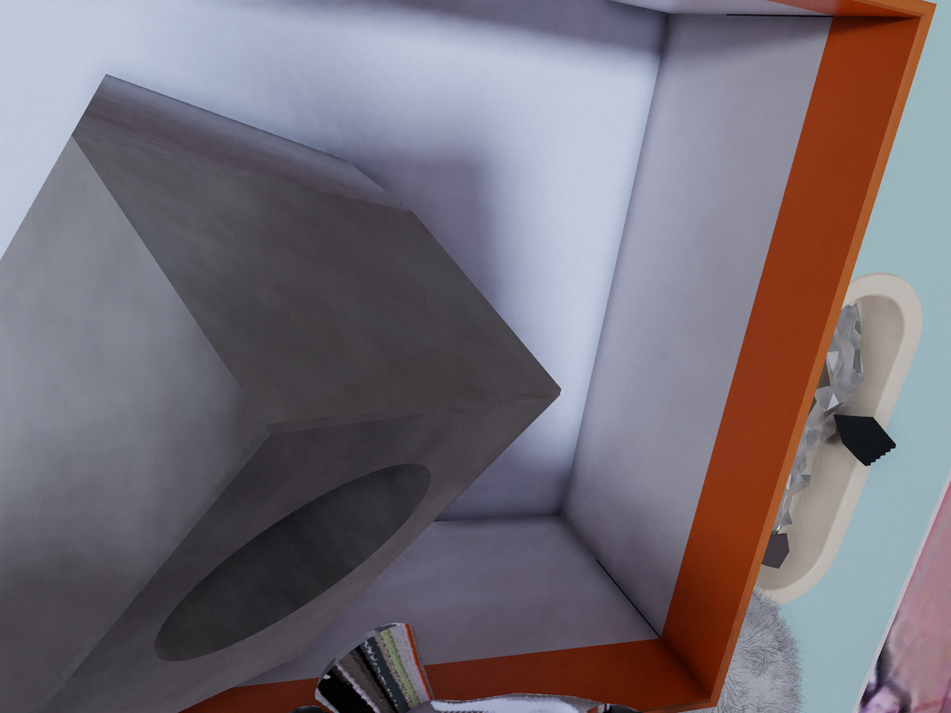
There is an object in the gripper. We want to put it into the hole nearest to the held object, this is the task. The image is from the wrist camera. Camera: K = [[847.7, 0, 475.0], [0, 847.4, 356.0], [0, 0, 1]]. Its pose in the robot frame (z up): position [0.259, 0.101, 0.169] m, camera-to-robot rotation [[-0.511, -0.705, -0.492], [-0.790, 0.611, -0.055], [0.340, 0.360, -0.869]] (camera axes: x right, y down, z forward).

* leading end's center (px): [361, 655]
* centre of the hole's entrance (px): [303, 563]
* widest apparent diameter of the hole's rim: 330 px
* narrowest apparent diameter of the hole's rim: 84 px
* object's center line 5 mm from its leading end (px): [385, 693]
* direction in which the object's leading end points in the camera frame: [-0.59, -0.65, 0.48]
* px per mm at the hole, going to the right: 9.0
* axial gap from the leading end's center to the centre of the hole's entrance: 12.2 mm
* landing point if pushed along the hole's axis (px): [305, 567]
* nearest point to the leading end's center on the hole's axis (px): [361, 652]
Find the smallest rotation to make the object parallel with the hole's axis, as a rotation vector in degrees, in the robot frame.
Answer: [-2, -10, -1]
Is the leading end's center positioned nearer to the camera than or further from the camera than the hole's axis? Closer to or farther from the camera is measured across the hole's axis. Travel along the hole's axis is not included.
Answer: further
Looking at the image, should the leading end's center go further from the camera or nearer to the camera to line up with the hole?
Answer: nearer
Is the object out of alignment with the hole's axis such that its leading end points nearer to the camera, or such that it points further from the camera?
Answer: further
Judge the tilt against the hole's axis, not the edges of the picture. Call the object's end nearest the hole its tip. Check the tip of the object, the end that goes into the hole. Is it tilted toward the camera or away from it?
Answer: Away from it
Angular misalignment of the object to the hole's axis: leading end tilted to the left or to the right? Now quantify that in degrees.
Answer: 0 degrees
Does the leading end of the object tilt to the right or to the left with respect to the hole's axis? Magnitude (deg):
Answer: 0 degrees
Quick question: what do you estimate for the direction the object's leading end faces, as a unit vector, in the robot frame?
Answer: [0.52, 0.04, -0.85]
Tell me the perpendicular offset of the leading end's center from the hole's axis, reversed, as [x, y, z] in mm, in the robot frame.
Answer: [1.5, -0.6, 1.3]
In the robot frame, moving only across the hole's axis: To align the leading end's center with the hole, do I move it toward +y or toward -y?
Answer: -y
